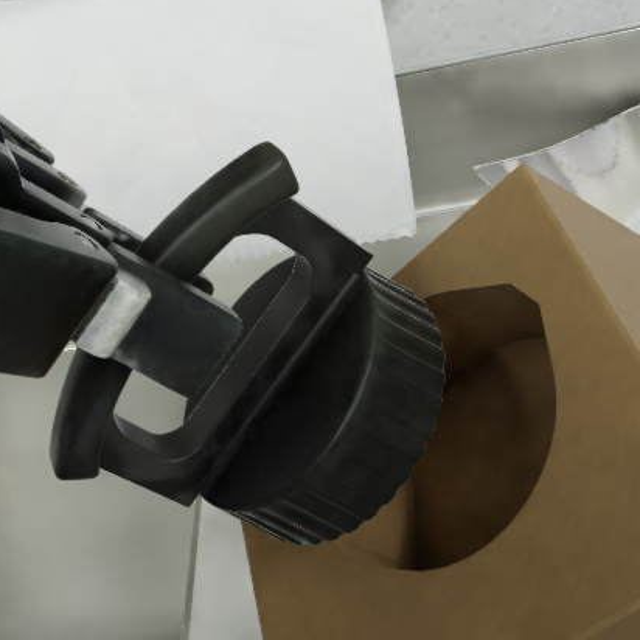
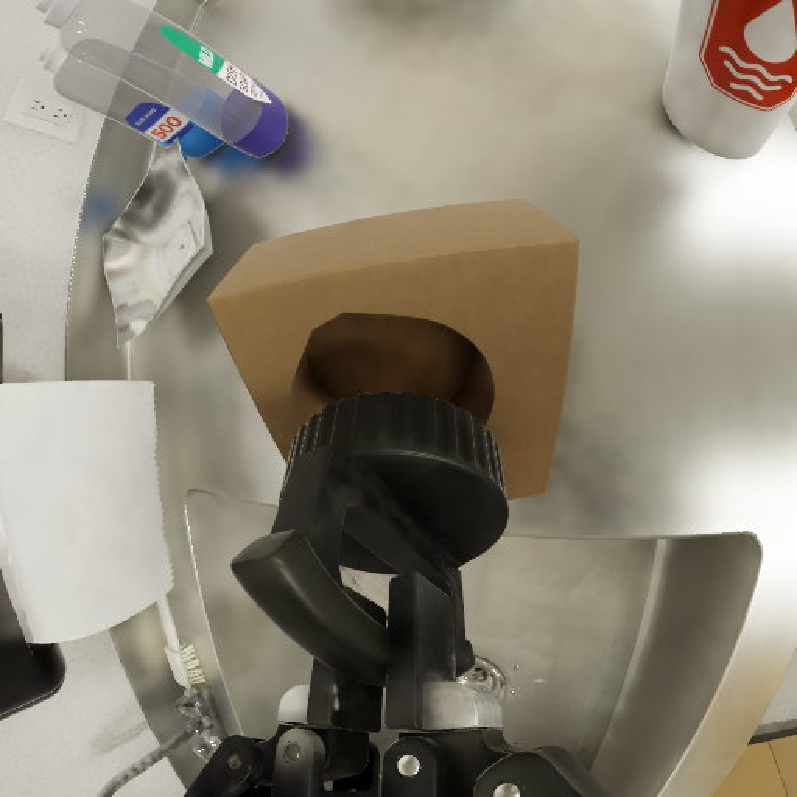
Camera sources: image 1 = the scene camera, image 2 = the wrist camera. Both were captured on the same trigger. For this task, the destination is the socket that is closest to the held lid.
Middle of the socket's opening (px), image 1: (429, 424)
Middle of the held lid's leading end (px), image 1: (336, 409)
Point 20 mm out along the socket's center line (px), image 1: (369, 396)
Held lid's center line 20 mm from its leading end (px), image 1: (274, 375)
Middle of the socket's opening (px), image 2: (394, 406)
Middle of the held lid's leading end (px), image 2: (395, 472)
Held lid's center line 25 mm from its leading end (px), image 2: (391, 538)
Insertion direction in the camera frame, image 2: [-0.03, -0.65, 0.76]
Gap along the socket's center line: 21.9 mm
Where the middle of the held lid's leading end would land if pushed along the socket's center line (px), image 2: (393, 425)
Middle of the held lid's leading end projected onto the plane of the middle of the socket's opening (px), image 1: (400, 438)

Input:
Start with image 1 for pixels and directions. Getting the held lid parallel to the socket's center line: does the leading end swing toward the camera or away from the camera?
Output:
Away

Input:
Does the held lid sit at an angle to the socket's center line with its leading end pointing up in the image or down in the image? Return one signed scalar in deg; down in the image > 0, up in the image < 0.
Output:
3

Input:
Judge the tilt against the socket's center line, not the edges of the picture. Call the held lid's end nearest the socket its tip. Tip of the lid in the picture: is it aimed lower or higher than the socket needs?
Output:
lower

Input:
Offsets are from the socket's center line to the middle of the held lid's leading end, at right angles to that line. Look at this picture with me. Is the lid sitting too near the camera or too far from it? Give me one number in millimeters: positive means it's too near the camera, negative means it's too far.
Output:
-7.0 mm

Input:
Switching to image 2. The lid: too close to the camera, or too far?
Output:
Too far
